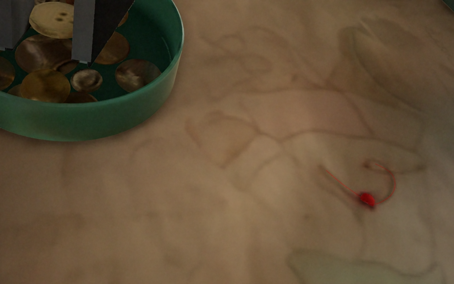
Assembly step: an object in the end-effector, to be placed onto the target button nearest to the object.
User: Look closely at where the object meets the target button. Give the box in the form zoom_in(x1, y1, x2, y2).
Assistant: zoom_in(0, 0, 180, 180)
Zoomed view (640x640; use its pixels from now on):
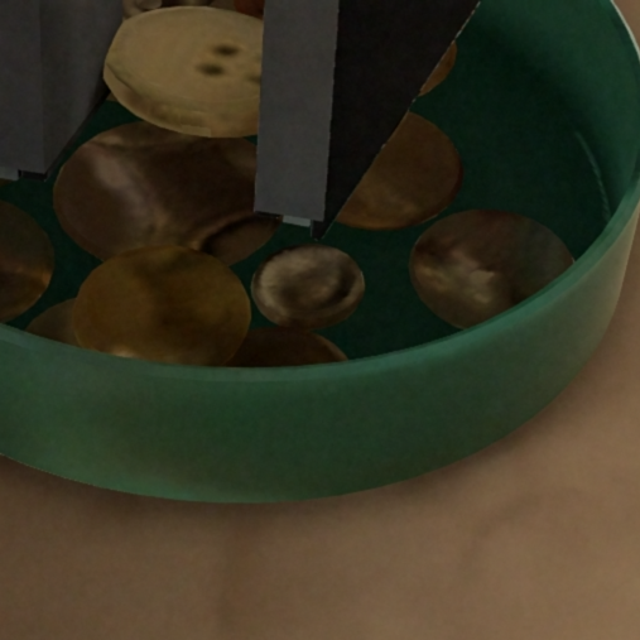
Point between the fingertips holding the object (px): (185, 125)

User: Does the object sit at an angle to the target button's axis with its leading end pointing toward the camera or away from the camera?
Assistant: Toward

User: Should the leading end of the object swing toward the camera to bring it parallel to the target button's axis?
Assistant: No
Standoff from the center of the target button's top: 0.0099 m
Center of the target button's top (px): (171, 187)
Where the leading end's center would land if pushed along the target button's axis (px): (214, 162)
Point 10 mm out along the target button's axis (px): (164, 112)

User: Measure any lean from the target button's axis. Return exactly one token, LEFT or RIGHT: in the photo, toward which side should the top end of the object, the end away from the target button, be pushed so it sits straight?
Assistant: LEFT

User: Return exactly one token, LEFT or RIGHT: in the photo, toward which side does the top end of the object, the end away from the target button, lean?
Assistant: RIGHT
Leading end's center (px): (210, 88)

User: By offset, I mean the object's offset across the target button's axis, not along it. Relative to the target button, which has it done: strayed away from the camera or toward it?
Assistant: away
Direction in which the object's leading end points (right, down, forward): [-0.23, 0.67, 0.71]

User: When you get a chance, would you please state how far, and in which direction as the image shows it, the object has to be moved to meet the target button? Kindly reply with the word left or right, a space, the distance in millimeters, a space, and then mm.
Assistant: left 4.5 mm

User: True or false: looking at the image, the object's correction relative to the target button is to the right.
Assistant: False
